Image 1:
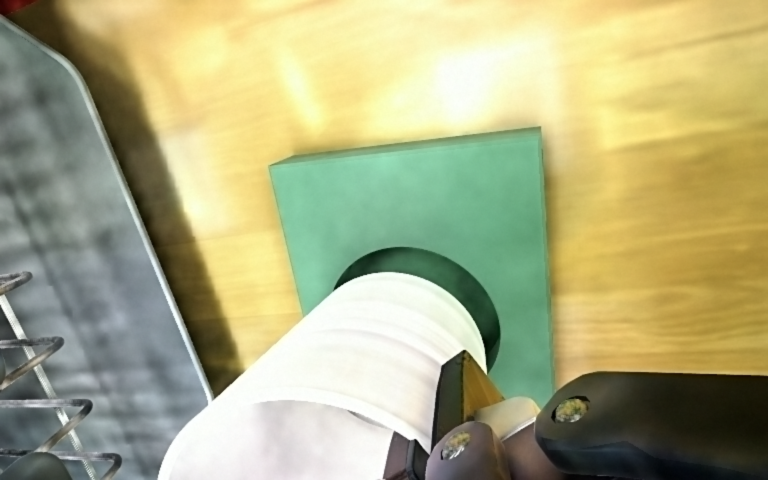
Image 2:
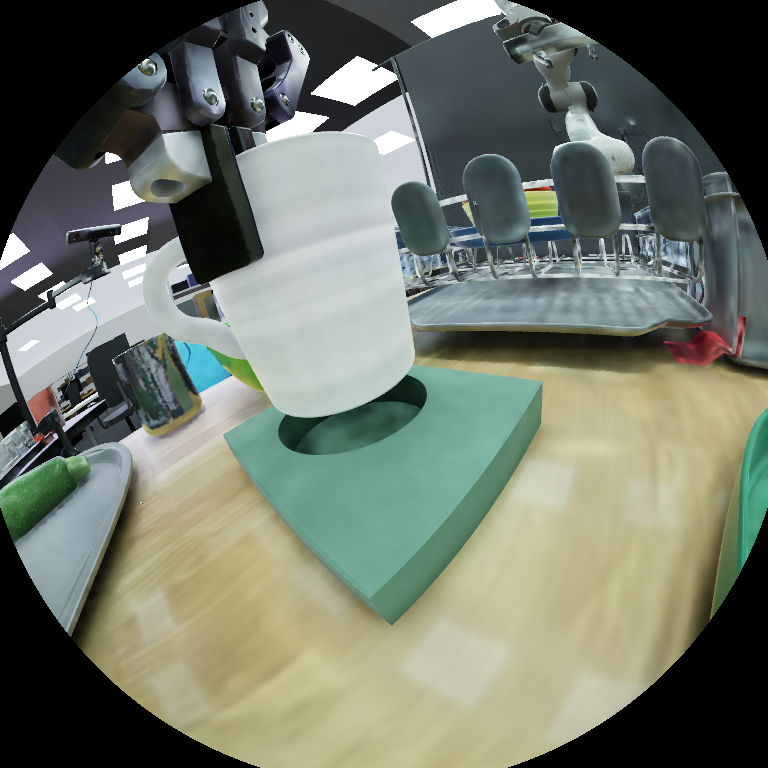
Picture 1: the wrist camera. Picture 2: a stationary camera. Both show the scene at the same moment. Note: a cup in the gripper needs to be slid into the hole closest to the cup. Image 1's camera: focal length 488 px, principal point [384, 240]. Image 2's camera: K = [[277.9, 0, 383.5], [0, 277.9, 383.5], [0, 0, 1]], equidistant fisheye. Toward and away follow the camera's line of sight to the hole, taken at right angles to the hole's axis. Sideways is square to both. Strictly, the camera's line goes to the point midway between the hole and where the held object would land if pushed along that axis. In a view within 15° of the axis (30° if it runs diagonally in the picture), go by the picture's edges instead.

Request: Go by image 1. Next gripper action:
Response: Swing the cup's tail end 2° left and 7° to the far side, pivoting on its leading end. Move the cup 0.001 m right and 0.003 m to the near side. Then guide it straight in.
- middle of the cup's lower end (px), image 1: [394, 355]
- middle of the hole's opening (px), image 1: [410, 328]
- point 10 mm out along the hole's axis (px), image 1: [404, 341]
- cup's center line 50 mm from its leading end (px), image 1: [359, 445]
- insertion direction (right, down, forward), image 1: [0.29, -0.35, 0.89]
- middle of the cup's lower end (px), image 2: [341, 370]
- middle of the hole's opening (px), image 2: [350, 405]
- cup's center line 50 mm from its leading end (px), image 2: [302, 256]
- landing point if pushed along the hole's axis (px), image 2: [351, 402]
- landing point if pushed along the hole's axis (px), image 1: [405, 332]
